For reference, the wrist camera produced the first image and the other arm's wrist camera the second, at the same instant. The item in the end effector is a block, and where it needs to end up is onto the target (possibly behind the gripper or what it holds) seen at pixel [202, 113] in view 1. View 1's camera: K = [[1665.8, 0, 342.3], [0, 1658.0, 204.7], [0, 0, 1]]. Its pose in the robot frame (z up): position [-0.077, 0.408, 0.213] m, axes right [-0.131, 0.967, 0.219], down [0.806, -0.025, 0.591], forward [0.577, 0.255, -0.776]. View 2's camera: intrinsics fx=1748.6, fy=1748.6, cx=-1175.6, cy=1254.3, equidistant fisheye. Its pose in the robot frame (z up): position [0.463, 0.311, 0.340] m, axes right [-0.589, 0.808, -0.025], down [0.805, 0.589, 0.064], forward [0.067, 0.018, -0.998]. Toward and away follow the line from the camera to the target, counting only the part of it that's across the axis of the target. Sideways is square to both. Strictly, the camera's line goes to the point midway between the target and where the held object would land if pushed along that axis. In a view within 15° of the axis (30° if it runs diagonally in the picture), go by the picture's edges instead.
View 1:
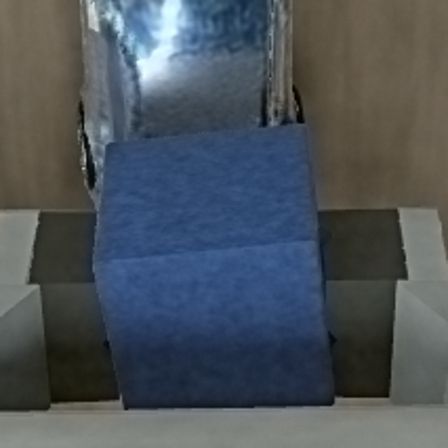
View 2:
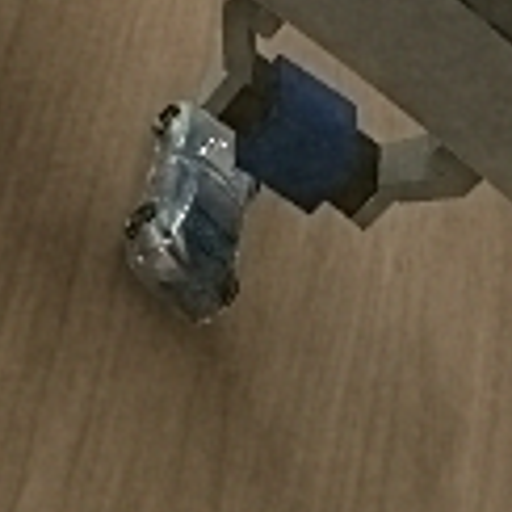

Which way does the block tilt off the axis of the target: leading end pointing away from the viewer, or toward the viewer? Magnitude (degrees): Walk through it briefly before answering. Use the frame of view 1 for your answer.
If it were straight, the block would be seen about 38° from end-on
It's seen about 36° from end-on
Its back end leans 38 - 36 = 2° toward the viewer, so its leading end points away from the viewer
Answer: Away, 2°

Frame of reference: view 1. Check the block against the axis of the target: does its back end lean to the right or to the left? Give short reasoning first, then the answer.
Leading end at (218, 212)
20 mm back along its center line: (218, 312)
If it were straight, that would be at (246, 313)
The difference has a component of 26.5 px to the left
At about 8.57 px/mm, that's 26.5 / 8.57 = 3.1 mm
Its back end leans asin(3.1 / 20) = 9° that way, so its leading end points to the right
Answer: Left

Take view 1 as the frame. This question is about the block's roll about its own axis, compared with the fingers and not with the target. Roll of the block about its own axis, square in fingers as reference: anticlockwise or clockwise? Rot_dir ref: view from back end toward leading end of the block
Anticlockwise

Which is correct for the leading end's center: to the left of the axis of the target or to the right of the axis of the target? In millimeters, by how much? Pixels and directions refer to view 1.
Left, 1.4 mm

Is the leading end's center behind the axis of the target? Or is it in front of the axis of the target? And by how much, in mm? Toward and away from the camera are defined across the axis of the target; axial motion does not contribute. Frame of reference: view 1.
In front, 2.4 mm

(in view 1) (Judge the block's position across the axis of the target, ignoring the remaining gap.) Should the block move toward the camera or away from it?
away

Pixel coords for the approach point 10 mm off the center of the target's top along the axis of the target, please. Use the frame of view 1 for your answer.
(213, 153)

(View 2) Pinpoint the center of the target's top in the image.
(218, 208)

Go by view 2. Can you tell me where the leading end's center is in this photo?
(272, 159)

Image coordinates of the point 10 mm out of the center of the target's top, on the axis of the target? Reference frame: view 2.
(240, 193)

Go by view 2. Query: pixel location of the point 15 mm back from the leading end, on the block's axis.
(300, 129)

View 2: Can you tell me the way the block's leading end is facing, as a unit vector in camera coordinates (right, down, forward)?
[0.15, 0.04, 0.99]

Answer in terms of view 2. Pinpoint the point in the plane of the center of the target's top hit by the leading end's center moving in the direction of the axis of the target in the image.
(215, 198)

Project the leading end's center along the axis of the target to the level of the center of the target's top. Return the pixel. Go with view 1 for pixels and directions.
(188, 101)

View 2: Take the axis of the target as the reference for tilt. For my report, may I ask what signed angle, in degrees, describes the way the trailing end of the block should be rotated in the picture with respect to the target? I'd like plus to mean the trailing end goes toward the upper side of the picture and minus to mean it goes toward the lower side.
-9°

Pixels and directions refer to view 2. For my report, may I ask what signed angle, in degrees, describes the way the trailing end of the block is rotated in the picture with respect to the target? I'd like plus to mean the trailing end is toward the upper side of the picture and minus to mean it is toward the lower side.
+9°
